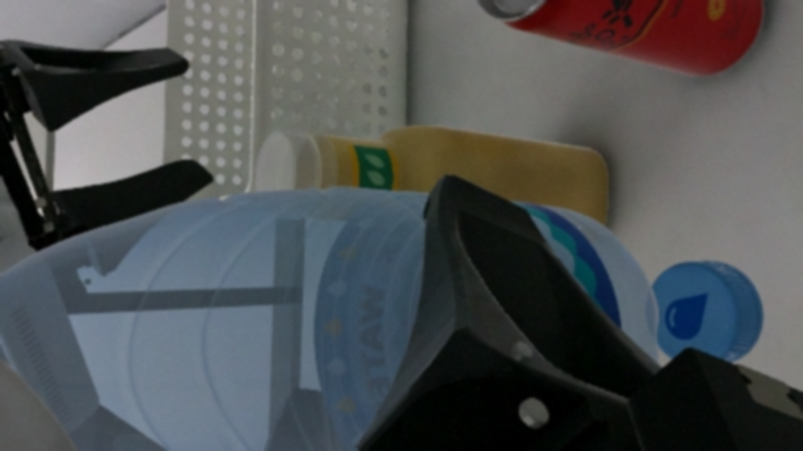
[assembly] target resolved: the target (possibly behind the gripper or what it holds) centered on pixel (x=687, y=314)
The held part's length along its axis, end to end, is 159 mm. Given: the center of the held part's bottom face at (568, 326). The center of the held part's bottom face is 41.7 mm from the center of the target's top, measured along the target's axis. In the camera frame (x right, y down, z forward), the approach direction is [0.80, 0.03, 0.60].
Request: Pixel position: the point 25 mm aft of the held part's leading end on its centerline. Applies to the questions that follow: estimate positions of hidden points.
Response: (506, 331)
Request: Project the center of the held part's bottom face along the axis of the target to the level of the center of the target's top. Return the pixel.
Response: (660, 320)
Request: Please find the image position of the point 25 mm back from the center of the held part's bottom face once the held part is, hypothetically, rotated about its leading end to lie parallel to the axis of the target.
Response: (502, 330)
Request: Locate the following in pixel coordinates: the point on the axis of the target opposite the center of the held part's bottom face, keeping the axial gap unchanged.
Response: (596, 319)
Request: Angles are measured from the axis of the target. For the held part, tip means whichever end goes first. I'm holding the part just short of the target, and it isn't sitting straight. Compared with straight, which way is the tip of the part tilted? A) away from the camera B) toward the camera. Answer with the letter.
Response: A
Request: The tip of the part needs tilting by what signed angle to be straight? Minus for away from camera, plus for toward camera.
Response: +3°
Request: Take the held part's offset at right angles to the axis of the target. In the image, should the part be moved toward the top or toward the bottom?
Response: Top
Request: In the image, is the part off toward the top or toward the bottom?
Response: Bottom
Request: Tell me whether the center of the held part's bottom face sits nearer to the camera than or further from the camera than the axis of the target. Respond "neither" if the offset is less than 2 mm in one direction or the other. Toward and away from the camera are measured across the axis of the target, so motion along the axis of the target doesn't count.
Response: further
